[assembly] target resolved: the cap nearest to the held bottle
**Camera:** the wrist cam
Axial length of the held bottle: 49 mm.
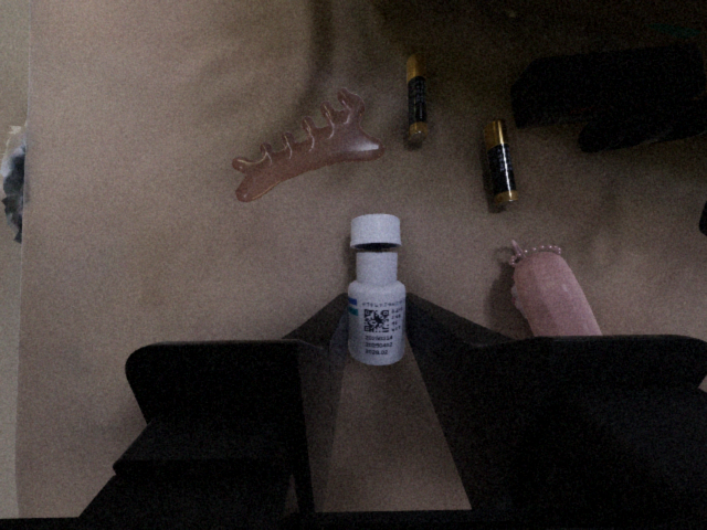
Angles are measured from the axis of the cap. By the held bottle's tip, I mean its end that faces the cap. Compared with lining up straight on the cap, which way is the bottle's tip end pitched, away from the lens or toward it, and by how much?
Toward the lens, 8°
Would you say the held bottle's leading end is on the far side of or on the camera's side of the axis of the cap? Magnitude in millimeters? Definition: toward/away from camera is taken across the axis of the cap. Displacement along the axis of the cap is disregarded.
Unclear from this view: somewhere between 8.0 mm to the camera's side and 9.0 mm to the far side. I'd look again from closer, or from another side.
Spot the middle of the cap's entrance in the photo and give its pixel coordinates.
(375, 246)
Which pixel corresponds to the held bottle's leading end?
(376, 252)
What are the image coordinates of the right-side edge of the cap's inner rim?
(397, 245)
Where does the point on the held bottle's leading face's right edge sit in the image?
(397, 252)
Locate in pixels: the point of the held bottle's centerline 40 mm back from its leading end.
(376, 335)
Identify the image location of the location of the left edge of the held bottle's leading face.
(356, 252)
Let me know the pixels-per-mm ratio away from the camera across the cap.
0.3
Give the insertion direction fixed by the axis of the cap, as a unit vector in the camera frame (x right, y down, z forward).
[-0.01, -1.00, 0.06]
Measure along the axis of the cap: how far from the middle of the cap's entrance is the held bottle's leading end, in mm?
3.6 mm
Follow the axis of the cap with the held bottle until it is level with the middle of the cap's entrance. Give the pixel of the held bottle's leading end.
(376, 245)
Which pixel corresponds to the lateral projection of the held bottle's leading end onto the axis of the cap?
(375, 253)
